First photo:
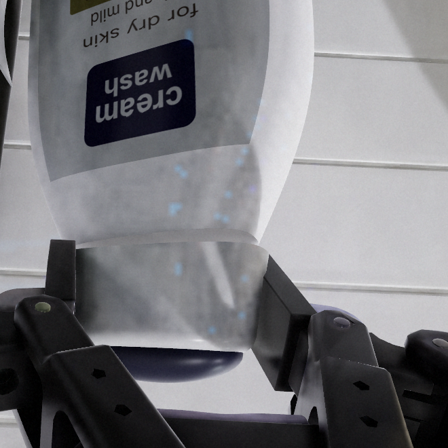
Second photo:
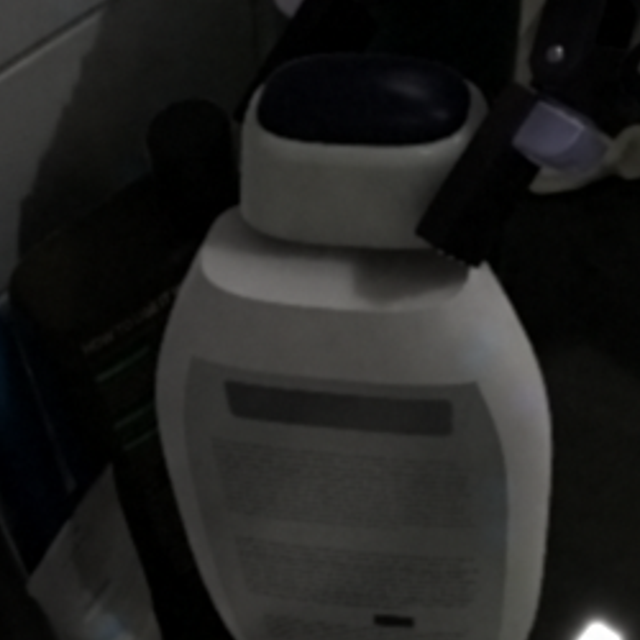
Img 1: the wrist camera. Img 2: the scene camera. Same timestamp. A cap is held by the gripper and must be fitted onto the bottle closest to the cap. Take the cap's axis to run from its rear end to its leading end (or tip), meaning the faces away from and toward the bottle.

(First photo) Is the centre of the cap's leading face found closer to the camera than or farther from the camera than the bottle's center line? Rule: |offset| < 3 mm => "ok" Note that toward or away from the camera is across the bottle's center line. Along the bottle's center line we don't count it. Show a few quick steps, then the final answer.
The first photo: leading end at [158, 254], bottle at [158, 248]
The second photo: leading end at [372, 191], bottle at [336, 251]
Let g be the gap along the axis, d the offset away from the first photo's camera, and s the offset to the right in the first photo
s ≈ 0.2 mm
In the first photo it looks 1.8 mm out along the axis: 0.96 g + 0.26 d = 1.8
In the second photo it looks 12.5 mm out along the axis: 0.7 g - 0.57 d - 0.43 s = 12.5
Solving: g = 5.9 mm, d = -14.8 mm
Final answer: Closer
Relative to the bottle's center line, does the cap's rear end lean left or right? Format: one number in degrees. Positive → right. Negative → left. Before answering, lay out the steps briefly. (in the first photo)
Leading end at [158, 254]
30 mm back along its center line: [157, 364]
If it were straight, that would be at [160, 363]
The difference has a component of 2.7 px left
At about 3.75 px/mm, that's 2.7 / 3.75 = 0.7 mm
Its rear end leans asin(0.7 / 30) = 1° that way, so its leading end points right
Final answer: -1
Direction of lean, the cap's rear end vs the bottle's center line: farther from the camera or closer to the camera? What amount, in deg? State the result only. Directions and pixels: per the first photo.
5° farther
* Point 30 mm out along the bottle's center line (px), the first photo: [159, 347]
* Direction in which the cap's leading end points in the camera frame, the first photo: [0.05, -0.97, 0.26]
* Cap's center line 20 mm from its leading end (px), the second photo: [365, 125]
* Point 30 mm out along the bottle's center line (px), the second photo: [329, 147]
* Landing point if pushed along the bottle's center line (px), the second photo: [373, 210]
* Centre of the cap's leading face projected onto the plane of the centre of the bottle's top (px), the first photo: [158, 235]
